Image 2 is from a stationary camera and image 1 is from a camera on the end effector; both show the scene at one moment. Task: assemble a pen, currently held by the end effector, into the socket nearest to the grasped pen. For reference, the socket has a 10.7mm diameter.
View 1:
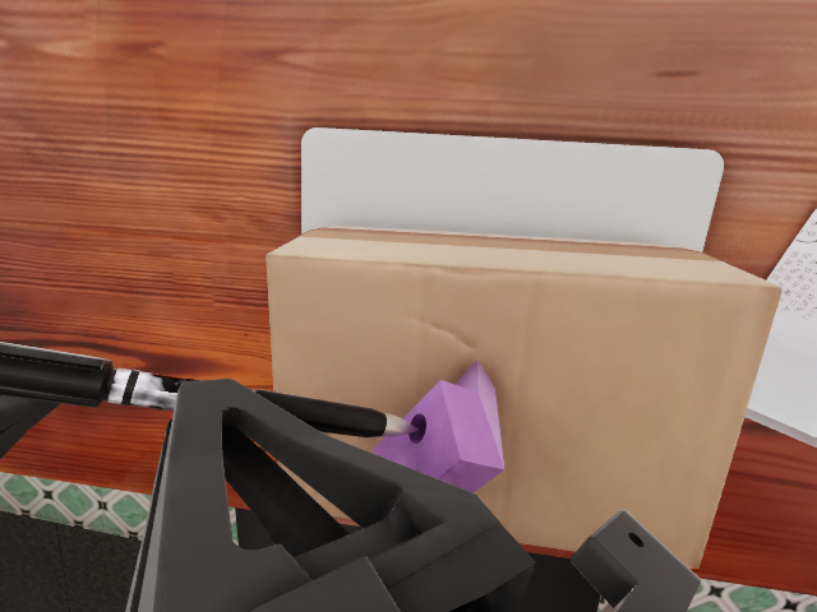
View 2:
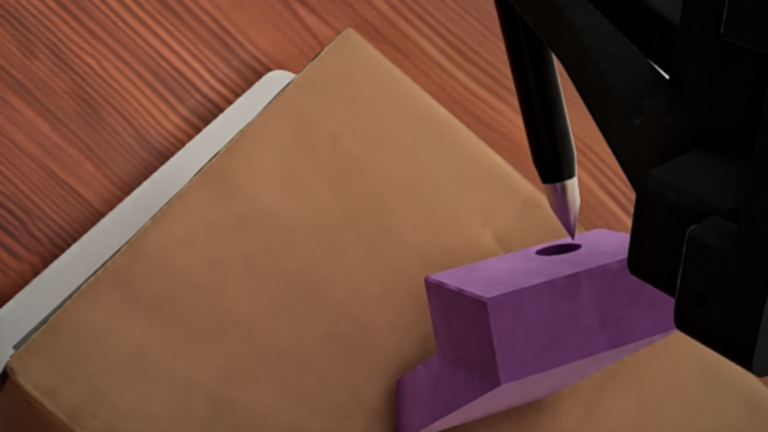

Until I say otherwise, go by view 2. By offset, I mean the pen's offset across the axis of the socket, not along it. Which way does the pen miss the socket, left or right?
right
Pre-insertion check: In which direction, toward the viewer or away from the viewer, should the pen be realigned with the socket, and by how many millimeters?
Away from the viewer, 1.0 mm
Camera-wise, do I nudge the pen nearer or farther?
farther
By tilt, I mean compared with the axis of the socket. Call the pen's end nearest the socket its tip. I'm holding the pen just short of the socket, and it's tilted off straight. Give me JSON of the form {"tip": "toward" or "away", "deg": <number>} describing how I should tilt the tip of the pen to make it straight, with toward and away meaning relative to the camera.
{"tip": "toward", "deg": 4}
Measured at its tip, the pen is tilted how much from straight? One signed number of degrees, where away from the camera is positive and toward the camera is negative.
+4°
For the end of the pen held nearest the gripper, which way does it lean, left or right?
left
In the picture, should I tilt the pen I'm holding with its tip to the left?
Yes
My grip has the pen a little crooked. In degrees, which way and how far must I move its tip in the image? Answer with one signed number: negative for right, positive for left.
4°
